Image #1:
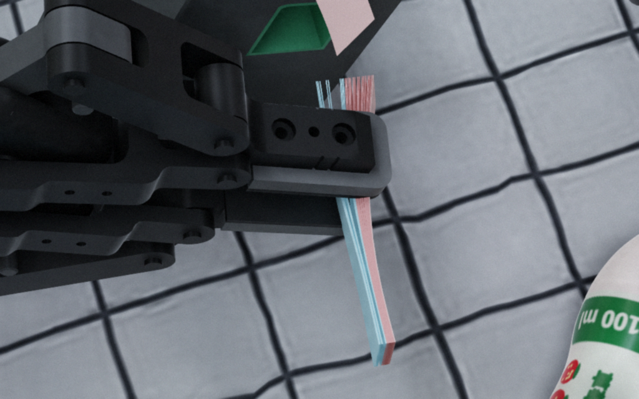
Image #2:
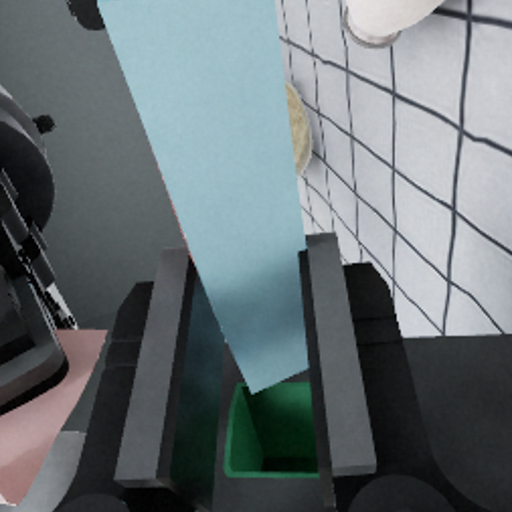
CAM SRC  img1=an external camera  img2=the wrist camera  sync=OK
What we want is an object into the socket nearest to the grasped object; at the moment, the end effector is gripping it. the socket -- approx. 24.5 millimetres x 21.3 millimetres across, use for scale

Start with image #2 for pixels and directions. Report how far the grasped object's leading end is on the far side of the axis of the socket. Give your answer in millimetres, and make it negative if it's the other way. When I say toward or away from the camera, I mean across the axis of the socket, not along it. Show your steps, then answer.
Image #2: leading end at (273, 348), socket at (282, 425)
Image #1: leading end at (346, 91), socket at (302, 28)
Let g be the gap along the axis, d the offset away from image #2's camera, and s the offset to the right in image #2
s ≈ 2.0 mm
In image #2 it looks 15.8 mm out along the axis: 0.49 g + 0.87 d - 0.02 s = 15.8
In image #1 it looks 19.6 mm out along the axis: 0.89 g + 0.11 d + 0.43 s = 19.6
Solving: g = 20.2 mm, d = 6.8 mm
=> 6.8
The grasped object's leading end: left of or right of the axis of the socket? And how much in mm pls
right, 2.0 mm
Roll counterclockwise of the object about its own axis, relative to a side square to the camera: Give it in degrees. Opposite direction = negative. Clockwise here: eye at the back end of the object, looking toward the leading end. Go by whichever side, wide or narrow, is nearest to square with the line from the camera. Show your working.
Across its leading end, its midline runs from (236, 365) to (309, 332)
Square to the camera, that would run from (234, 358) to (312, 338)
So it's rolled about 11° counterclockwise
=> 11
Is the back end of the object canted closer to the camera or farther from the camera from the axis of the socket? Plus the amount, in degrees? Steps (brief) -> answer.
If it were straight, the object would be seen about 38° from end-on
It's seen about 29° from end-on
Its back end leans 38 - 29 = 9° closer to the camera, so its leading end points farther from the camera
=> closer, 9°
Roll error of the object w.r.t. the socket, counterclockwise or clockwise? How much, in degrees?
counterclockwise, 26°
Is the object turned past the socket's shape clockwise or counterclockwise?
counterclockwise
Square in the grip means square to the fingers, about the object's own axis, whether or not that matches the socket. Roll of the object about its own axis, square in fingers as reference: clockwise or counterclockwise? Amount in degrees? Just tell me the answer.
counterclockwise, 22°
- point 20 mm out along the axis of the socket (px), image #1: (322, 92)
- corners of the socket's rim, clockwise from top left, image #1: (283, 5), (354, 2), (320, 49), (250, 53)
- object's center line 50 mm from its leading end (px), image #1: (369, 263)
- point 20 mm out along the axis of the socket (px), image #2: (270, 376)
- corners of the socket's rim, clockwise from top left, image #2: (238, 386), (333, 385), (336, 473), (225, 471)
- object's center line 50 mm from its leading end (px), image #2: (233, 175)
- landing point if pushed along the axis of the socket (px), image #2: (284, 398)
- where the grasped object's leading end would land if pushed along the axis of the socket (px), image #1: (326, 27)
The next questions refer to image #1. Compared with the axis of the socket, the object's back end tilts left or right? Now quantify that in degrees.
left, 9°
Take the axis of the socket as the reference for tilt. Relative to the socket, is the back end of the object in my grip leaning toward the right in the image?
No
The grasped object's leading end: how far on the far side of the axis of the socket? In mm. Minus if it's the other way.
3.8
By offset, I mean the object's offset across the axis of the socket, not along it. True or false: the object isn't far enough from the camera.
False
